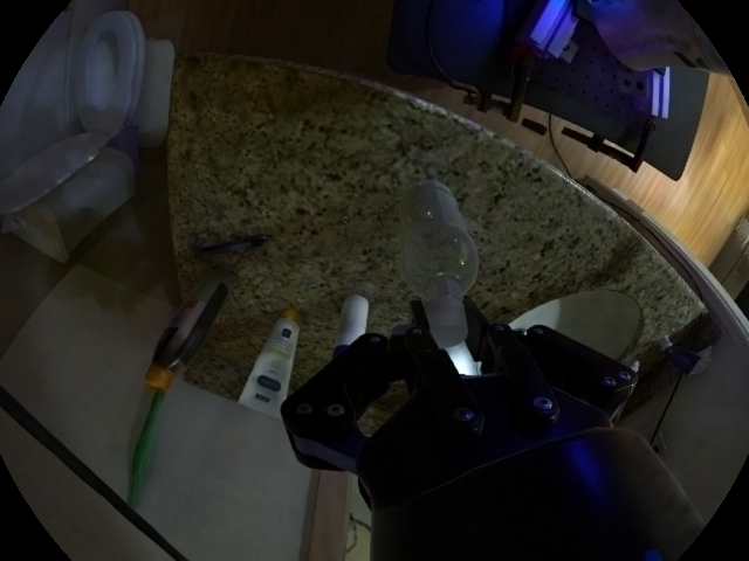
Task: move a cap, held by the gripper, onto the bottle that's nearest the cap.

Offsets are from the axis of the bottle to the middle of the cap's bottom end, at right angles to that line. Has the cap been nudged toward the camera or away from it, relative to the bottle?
Toward it
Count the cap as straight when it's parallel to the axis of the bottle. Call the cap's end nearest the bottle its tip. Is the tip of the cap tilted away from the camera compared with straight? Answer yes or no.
no
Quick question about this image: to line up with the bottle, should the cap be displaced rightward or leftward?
It should be displaced rightward.
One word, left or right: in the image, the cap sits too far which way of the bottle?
left
